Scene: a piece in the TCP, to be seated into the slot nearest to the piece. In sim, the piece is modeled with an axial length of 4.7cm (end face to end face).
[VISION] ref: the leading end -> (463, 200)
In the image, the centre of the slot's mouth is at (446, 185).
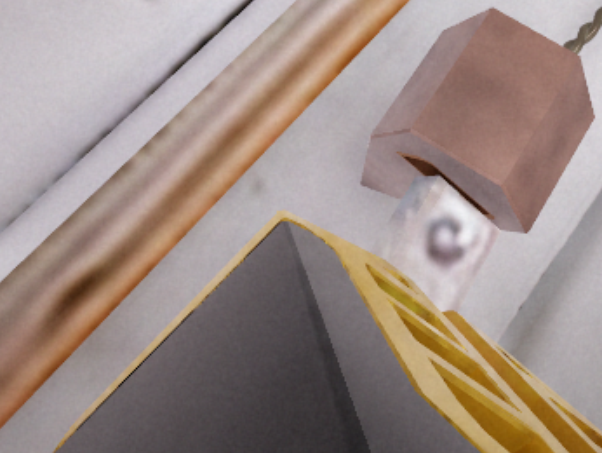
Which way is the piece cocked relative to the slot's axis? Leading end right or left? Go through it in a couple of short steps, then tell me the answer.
Leading end at (463, 200)
10 mm back along its center line: (433, 252)
If it were straight, that would be at (431, 251)
The difference has a component of 2.3 px right
At about 6.33 px/mm, that's 2.3 / 6.33 = 0.4 mm
Its back end leans asin(0.4 / 10) = 2° that way, so its leading end points left
Answer: Left
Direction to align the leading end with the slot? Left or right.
Left
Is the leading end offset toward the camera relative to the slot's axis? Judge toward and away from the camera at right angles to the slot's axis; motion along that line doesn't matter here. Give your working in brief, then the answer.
Leading end at (463, 200), slot at (446, 185)
Gap along the axis ≈ 3.9 mm
Pushed straight in, it lands at (475, 180)
Its miss has a component of 19.1 px toward the camera
Scale that way ≈ 1.78 px/mm
Offset = 19.1 / 1.78 = 10.7 mm
Answer: Yes
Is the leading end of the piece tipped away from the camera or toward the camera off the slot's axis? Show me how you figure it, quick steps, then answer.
If it were straight, the piece would be seen about 73° from end-on
It's seen about 69° from end-on
Its back end leans 73 - 69 = 4° toward the camera, so its leading end points away from the camera
Answer: Away
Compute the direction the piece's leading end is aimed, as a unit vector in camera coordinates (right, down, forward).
[0.48, -0.82, 0.31]
